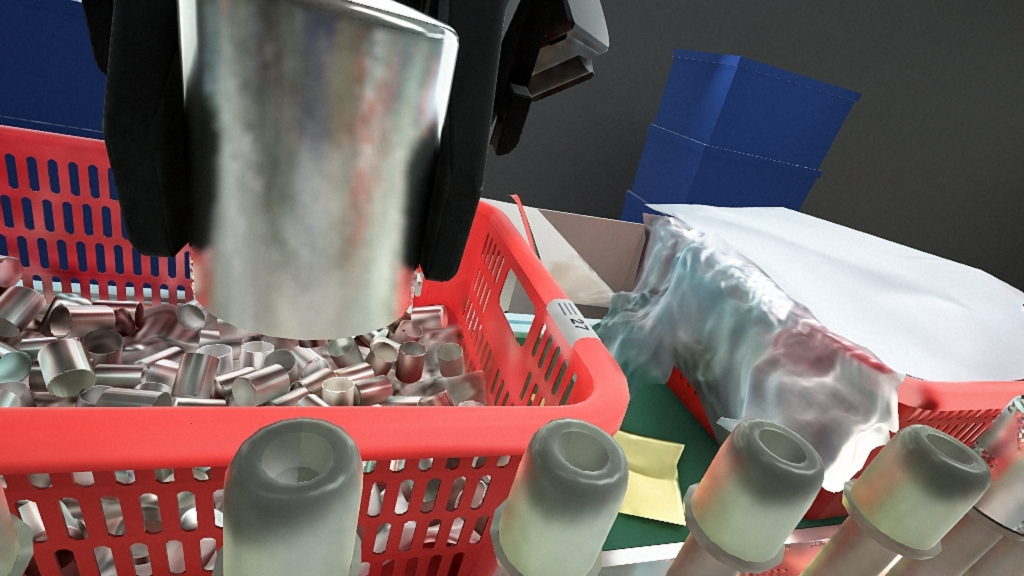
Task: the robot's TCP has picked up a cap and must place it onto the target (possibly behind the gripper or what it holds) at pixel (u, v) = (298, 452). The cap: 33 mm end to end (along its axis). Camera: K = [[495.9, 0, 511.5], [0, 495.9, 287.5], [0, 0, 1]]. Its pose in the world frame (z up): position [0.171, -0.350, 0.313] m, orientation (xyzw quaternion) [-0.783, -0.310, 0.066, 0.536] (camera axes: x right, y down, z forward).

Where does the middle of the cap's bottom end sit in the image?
(311, 281)
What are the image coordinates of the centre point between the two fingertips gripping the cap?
(311, 220)
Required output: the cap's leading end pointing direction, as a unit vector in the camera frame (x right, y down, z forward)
[-0.24, 0.86, 0.44]
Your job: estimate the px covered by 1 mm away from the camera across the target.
4.8
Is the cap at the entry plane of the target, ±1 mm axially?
No
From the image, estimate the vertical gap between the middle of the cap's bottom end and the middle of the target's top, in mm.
31.5 mm
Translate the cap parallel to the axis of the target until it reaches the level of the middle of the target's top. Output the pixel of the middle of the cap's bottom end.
(299, 463)
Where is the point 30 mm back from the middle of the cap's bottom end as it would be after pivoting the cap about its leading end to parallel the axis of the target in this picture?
(329, 17)
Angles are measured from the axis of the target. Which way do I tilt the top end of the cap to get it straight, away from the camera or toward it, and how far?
Away from the camera, 2 degrees
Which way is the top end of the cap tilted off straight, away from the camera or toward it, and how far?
Toward the camera, 2 degrees
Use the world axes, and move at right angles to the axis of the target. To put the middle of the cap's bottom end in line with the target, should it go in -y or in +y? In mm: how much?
+y, 1.2 mm
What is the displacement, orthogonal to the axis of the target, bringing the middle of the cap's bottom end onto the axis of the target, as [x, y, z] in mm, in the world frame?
[-1.9, 1.2, 0.0]
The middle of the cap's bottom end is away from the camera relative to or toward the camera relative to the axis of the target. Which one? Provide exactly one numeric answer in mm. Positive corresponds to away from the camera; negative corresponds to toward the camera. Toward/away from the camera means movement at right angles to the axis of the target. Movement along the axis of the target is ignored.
-2.2
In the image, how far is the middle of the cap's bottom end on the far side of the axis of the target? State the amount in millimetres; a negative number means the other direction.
-2.2
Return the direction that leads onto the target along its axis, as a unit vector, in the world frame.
[0.00, 0.00, -1.00]
